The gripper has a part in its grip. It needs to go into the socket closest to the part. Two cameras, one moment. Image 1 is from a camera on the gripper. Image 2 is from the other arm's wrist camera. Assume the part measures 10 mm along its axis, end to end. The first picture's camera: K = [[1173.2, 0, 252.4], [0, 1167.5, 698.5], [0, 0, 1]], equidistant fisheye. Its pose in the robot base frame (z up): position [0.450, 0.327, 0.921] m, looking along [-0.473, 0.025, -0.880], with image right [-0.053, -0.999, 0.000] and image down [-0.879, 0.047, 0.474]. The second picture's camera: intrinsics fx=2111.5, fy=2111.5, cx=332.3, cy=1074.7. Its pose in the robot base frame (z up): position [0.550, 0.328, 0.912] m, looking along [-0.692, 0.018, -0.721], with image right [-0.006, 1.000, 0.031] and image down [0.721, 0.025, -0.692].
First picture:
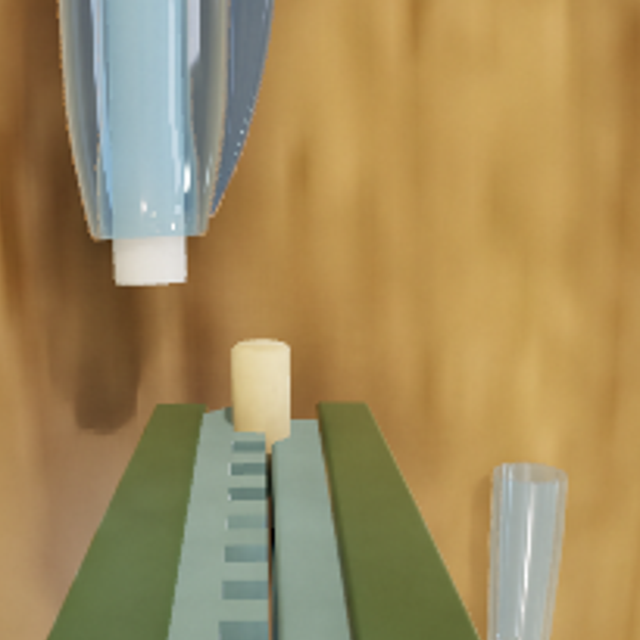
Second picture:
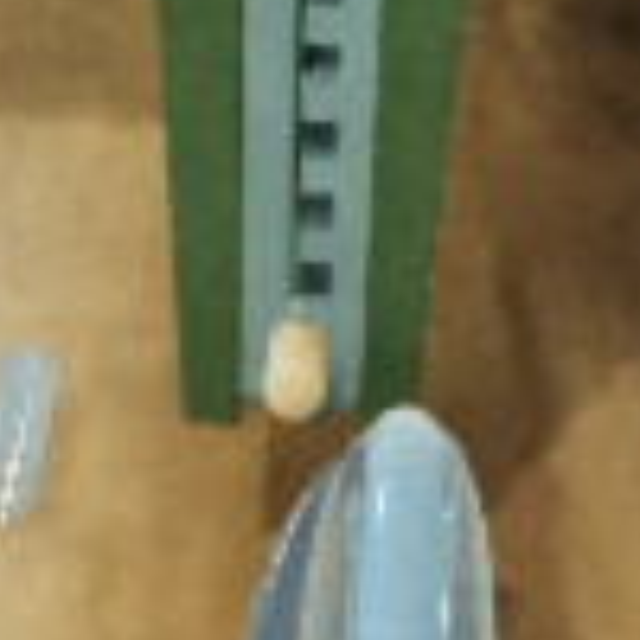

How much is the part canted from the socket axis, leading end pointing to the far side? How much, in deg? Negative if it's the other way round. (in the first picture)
-6
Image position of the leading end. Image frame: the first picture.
(260, 344)
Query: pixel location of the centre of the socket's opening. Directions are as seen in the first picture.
(150, 282)
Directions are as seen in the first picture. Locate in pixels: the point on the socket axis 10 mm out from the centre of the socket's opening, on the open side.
(156, 441)
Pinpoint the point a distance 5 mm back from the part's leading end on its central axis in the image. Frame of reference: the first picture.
(261, 422)
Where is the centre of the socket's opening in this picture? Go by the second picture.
(405, 438)
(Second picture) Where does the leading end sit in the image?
(294, 395)
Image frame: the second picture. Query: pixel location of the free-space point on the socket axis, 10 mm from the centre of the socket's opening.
(408, 340)
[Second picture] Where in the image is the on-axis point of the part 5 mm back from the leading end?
(299, 355)
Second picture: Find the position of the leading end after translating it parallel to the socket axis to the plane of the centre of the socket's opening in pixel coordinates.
(291, 437)
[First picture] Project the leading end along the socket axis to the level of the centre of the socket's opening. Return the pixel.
(259, 279)
